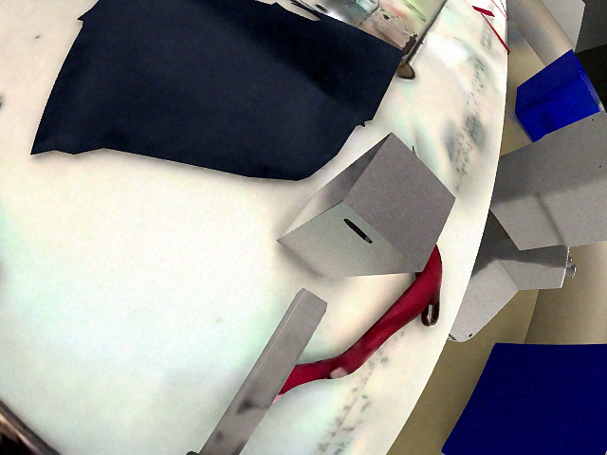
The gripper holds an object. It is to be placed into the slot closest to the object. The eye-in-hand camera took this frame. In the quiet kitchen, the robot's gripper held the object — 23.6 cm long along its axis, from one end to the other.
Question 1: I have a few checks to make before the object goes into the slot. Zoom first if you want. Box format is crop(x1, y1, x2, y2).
crop(140, 170, 420, 450)
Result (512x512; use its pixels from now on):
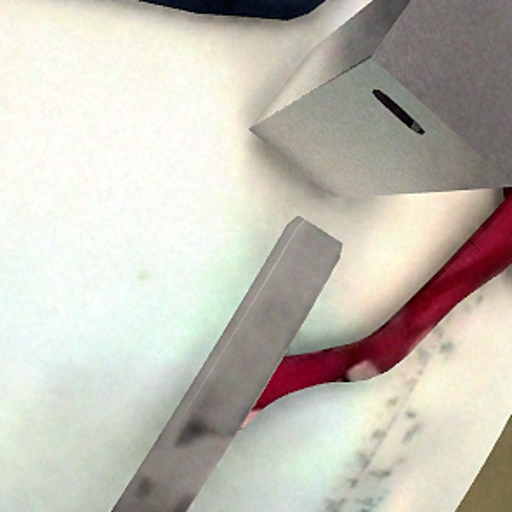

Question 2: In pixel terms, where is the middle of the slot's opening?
[398, 112]

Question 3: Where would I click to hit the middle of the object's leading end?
[320, 230]

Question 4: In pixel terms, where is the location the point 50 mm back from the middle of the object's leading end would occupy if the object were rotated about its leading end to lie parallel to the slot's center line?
[152, 455]

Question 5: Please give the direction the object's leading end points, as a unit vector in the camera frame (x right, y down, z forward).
[0.49, -0.79, 0.36]

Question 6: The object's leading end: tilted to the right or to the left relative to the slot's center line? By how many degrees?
left, 5 deg

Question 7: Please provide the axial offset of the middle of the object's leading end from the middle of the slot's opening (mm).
27 mm

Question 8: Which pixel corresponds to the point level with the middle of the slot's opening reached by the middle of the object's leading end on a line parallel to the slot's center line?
[399, 114]

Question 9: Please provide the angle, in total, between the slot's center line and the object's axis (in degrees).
5 deg
